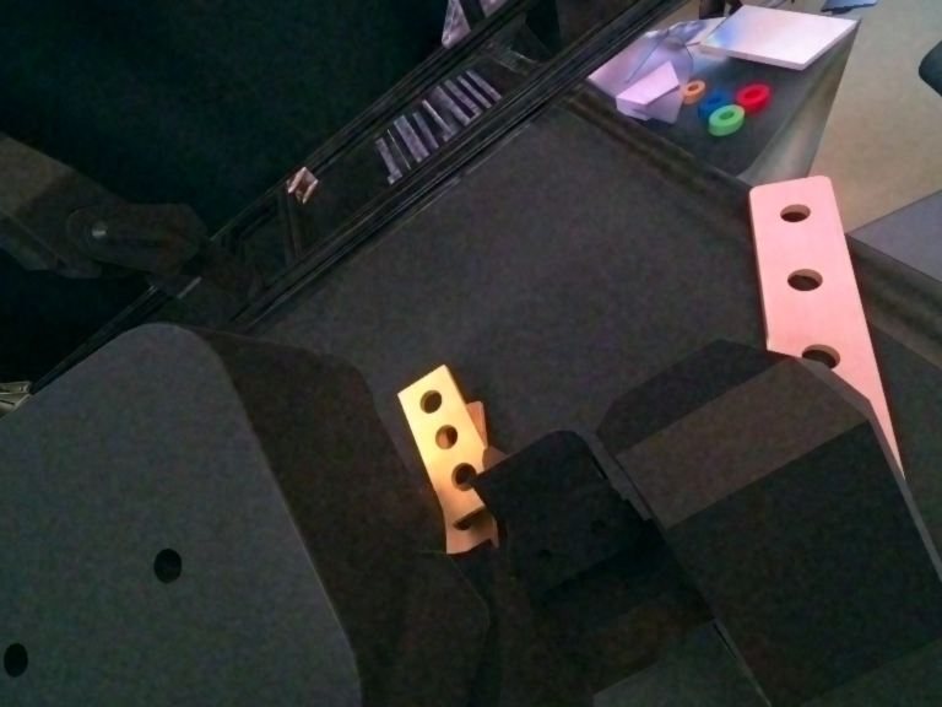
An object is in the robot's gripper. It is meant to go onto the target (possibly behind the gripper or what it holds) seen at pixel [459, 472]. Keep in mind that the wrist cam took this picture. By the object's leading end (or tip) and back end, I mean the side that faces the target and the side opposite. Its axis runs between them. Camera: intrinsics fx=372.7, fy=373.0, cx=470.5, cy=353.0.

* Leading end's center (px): [449, 439]
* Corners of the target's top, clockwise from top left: [431, 413], [479, 399], [496, 548], [436, 556]
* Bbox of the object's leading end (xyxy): [401, 367, 510, 526]
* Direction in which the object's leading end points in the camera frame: [0.35, 0.41, 0.84]
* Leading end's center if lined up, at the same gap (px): [444, 466]
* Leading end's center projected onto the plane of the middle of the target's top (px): [464, 446]
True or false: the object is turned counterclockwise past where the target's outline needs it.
True
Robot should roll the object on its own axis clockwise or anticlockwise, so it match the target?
clockwise
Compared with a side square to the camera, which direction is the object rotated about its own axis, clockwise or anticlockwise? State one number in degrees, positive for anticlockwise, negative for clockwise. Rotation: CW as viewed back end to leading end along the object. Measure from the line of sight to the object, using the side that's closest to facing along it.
-34
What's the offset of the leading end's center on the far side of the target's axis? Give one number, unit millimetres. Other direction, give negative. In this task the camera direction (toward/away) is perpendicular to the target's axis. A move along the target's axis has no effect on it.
3.5
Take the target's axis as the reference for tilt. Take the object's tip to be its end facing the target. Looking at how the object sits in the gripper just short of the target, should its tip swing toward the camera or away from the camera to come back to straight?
Its tip should swing 6° toward the camera.
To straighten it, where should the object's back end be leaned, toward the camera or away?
It should be leaned away from the camera.
